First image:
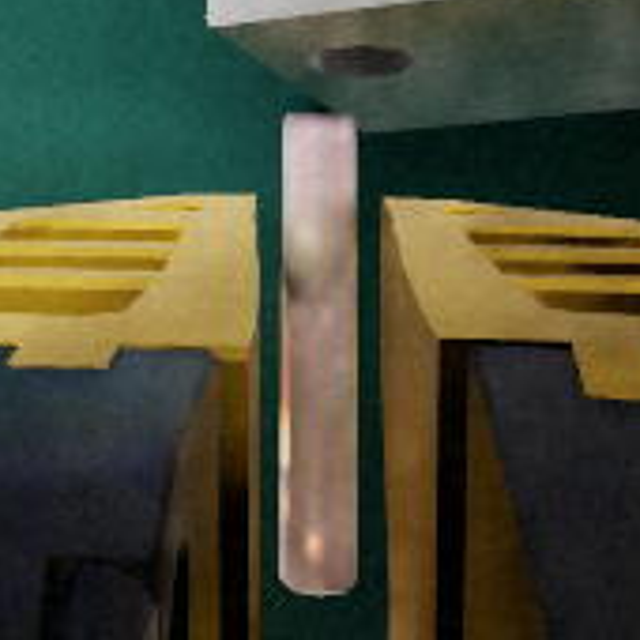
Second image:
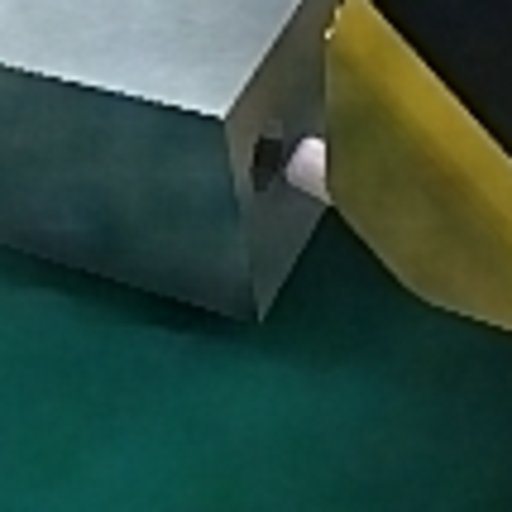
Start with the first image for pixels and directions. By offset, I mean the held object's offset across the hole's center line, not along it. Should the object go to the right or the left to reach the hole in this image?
The right

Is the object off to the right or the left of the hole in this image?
The left

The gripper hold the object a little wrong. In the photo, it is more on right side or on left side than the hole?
Left side

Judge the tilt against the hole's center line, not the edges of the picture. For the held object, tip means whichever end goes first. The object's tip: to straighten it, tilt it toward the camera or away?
Away, by 14.8°.

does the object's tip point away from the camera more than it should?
no

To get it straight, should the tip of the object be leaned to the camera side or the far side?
Lean it 14.8° to the far side.

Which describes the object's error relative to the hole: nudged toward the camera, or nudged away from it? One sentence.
It's nudged toward the camera.

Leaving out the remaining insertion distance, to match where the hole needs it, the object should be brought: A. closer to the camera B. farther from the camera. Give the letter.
B

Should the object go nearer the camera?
No
